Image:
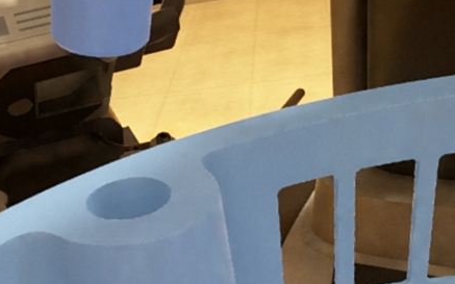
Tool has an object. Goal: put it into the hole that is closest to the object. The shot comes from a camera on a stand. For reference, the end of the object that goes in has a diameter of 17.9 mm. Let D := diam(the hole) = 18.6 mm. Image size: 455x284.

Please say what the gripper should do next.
Tilt the object's rear end 11 deg to the left and 5 deg away from the viewer, pivoting on its bottom. Move the object 1.2 mm to the right and 2.2 mm away from the viewer. Then guide it straight in.
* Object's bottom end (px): (99, 40)
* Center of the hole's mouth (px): (128, 197)
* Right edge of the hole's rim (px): (171, 190)
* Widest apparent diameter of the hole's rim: 86 px
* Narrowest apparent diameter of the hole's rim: 40 px
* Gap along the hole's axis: 33.6 mm
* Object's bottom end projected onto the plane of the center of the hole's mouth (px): (123, 203)
